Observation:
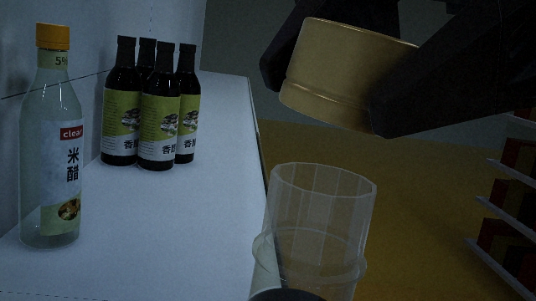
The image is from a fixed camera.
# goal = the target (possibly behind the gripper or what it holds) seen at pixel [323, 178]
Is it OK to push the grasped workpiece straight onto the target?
Not yet. Tilt the grasped workpiece's back end 7° to the left, pivoting on its leading end. Shift the grasped workpiece 1.3 mm to the left and 0.9 mm further from the camera. Then slide it straight on.

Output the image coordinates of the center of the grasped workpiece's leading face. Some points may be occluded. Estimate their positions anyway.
(340, 117)

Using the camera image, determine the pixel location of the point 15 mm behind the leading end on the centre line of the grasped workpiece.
(356, 66)

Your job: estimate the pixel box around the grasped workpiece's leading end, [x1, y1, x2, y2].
[277, 97, 403, 139]

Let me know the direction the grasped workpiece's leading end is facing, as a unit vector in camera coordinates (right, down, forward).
[-0.27, 0.93, 0.25]

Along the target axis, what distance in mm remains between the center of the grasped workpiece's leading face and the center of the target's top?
19.3 mm

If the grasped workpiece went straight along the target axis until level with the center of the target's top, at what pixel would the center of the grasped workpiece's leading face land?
(328, 179)
